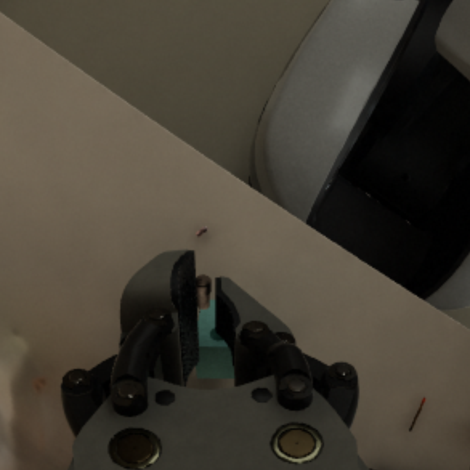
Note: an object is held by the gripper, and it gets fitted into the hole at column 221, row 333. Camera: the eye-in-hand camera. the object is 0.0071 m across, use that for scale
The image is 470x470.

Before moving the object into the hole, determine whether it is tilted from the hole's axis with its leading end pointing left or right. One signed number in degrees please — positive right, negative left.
-3

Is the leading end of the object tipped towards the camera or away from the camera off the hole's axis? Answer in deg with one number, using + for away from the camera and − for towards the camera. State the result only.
0

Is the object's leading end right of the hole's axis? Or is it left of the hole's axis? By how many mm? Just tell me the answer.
left, 7.0 mm

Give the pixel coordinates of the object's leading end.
[203, 306]

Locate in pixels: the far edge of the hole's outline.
[220, 326]

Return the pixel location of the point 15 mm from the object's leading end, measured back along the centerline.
[202, 280]

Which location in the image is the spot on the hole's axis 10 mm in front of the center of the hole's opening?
[219, 318]

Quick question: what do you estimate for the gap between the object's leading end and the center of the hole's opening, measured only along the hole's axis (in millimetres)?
17.6 mm

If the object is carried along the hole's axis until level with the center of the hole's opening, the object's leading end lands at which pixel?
[206, 334]

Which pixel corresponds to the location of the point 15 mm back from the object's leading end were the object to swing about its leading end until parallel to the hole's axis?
[200, 280]
